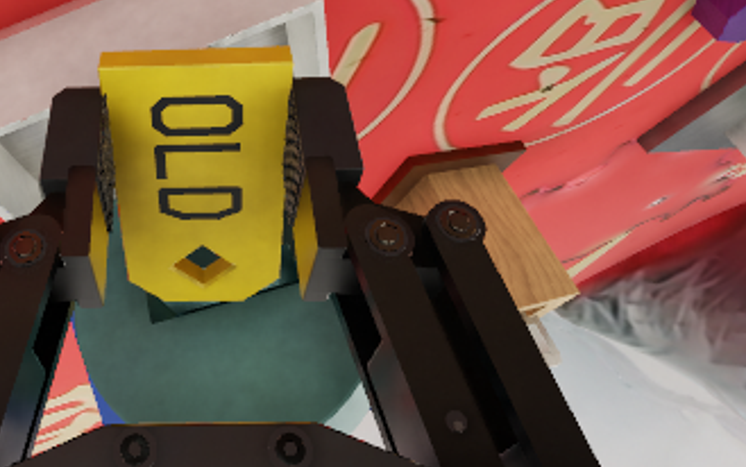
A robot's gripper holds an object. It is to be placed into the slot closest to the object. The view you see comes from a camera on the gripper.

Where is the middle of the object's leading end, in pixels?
[204, 291]
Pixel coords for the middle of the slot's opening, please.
[220, 283]
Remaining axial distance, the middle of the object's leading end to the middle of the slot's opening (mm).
9 mm
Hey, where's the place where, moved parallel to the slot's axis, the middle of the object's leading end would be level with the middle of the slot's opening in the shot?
[212, 302]
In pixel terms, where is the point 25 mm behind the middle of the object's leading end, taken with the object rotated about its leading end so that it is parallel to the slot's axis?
[172, 254]
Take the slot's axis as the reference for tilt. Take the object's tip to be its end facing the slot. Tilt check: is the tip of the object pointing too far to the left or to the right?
left
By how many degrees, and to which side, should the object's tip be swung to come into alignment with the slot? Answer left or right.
11.0 degrees, right
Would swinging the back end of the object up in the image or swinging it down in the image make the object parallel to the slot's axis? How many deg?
21.1° down
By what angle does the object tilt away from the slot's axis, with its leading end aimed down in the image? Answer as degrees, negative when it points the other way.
21.1
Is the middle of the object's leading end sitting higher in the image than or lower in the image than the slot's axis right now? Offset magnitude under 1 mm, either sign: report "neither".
Lower
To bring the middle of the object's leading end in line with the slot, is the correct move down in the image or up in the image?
Up
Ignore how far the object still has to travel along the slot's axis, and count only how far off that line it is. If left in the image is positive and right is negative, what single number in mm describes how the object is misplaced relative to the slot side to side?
+2 mm
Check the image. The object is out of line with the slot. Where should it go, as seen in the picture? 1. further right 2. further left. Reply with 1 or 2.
1
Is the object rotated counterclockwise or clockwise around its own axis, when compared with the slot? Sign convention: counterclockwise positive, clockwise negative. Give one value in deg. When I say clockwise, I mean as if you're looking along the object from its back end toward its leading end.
-9.7
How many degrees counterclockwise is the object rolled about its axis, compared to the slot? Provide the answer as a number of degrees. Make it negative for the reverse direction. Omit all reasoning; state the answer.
-9.7
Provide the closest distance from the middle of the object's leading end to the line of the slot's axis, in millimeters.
4
